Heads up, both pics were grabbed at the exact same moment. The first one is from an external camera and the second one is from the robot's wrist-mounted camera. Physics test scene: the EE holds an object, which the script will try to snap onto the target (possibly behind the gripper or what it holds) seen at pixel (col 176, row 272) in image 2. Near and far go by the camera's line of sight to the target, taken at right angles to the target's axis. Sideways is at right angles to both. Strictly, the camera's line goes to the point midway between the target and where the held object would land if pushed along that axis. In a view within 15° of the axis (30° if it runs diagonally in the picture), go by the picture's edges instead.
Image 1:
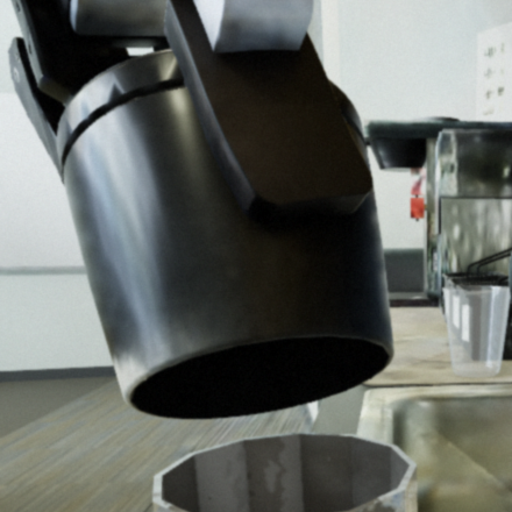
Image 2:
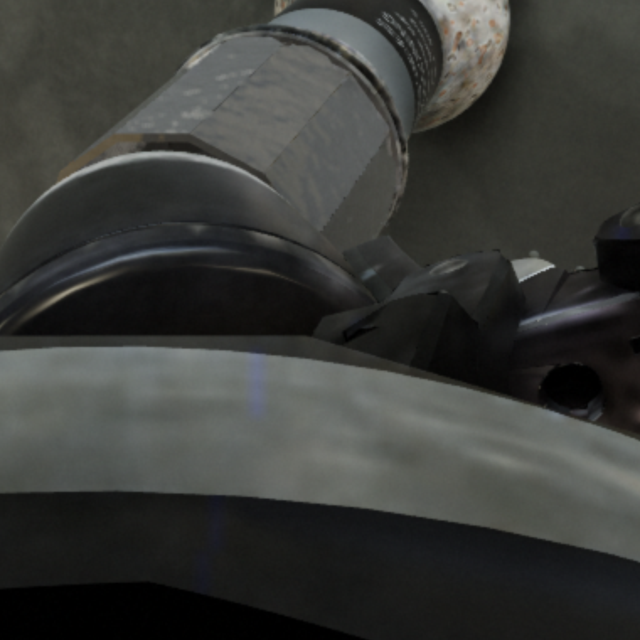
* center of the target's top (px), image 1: (288, 469)
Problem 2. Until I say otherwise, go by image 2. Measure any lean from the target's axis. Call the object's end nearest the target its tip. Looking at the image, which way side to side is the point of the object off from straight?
Left
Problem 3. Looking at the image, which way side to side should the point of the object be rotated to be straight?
Right
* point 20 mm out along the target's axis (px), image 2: (122, 335)
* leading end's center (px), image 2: (160, 312)
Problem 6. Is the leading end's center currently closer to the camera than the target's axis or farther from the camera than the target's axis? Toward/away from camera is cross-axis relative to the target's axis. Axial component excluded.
closer
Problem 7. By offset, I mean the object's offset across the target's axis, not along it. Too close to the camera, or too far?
Too close.
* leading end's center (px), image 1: (268, 384)
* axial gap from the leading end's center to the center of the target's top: 16.2 mm
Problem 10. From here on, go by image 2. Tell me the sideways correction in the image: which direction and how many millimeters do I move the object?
Left, 2.0 mm
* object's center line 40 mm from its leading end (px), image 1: (232, 198)
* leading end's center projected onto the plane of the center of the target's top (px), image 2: (201, 262)
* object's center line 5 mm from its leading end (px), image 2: (161, 326)
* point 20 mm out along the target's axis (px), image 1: (281, 368)
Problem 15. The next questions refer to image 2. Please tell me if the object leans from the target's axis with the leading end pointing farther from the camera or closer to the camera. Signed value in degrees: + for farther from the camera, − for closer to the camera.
23
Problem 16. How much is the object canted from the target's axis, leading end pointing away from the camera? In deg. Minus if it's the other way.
23
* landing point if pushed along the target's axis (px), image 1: (273, 463)
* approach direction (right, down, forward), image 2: [0.35, -0.43, 0.83]
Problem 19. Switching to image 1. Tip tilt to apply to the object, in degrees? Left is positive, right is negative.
+7°
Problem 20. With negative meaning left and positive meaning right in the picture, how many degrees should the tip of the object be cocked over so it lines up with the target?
-7°
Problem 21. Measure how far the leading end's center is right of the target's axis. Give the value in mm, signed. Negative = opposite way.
-2.6
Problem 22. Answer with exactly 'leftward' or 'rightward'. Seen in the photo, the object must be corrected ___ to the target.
rightward
